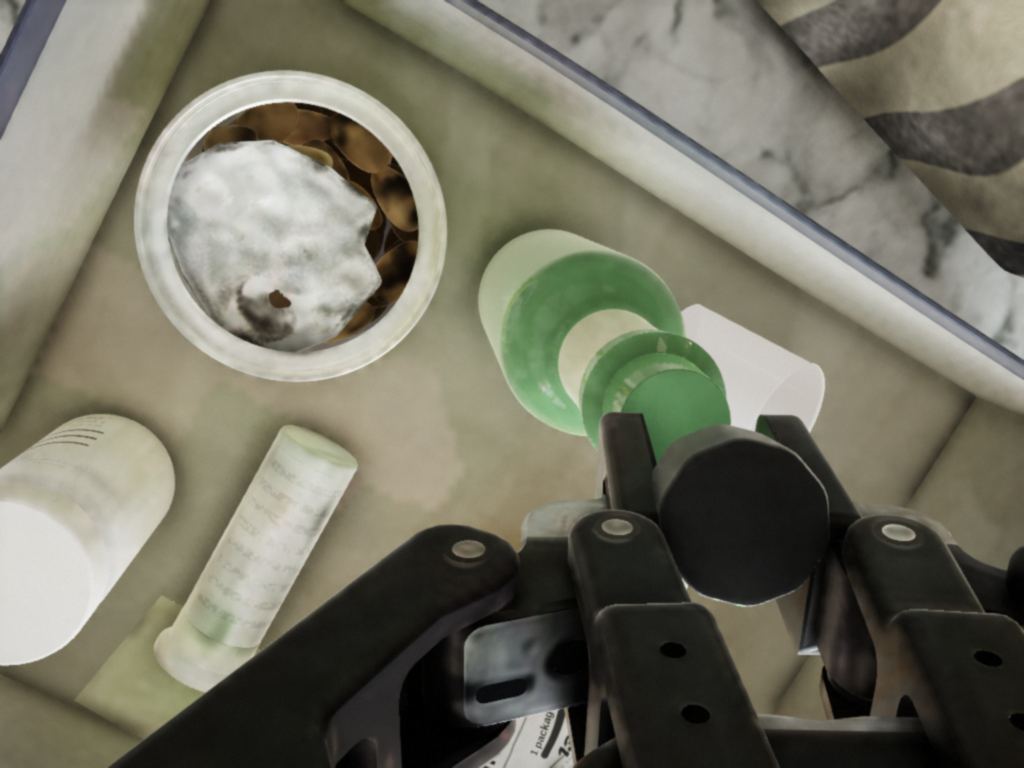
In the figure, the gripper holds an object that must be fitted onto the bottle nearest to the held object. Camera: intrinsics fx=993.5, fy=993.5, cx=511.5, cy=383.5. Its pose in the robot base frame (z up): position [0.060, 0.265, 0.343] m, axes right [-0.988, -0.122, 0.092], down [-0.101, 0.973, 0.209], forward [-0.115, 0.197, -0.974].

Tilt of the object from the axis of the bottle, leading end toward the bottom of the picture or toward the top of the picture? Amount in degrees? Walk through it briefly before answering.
Leading end at (722, 501)
10 mm back along its center line: (736, 517)
If it were straight, that would be at (745, 525)
The difference has a component of 7.8 px toward the top of the picture
At about 7.03 px/mm, that's 7.8 / 7.03 = 1.1 mm
Its rear end leans asin(1.1 / 10) = 6° that way, so its leading end points toward the bottom of the picture
So: down, 6°
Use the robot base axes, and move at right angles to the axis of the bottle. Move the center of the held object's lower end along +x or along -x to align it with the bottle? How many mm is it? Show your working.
Move right ≈ 0.7 mm, along [-0.99, -0.12, 0.00]
Move toward the bottom of the picture ≈ -3.4 mm, along [-0.12, 0.99, 0.00]
x: 0.7 × -0.99 + -3.4 × -0.12 = -0.3 mm
So: -x, 0.3 mm
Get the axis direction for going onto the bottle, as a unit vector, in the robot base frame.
[0.00, 0.00, -1.00]
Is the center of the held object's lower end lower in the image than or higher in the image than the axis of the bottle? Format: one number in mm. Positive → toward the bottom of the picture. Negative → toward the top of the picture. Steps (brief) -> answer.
Leading end at (722, 501), bottle at (675, 425)
Gap along the axis ≈ 30.7 mm
Pushed straight on, it lands at (670, 444)
Its miss has a component of 19.0 px toward the bottom of the picture
Scale that way ≈ 5.54 px/mm
Offset = 19.0 / 5.54 = 3.4 mm
So: 3.4
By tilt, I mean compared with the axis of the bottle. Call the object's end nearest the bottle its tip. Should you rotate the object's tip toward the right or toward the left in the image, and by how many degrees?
Toward the left, 7°
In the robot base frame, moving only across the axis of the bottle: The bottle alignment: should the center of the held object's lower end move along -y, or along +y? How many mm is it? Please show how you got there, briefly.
Move right ≈ 0.7 mm, along [-0.99, -0.12, 0.00]
Move toward the bottom of the picture ≈ -3.4 mm, along [-0.12, 0.99, 0.00]
y: 0.7 × -0.12 + -3.4 × 0.99 = -3.4 mm
So: -y, 3.4 mm
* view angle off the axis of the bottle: 21°
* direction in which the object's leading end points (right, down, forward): [0.02, -0.10, 0.99]
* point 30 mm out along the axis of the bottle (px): (727, 476)
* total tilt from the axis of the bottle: 9°
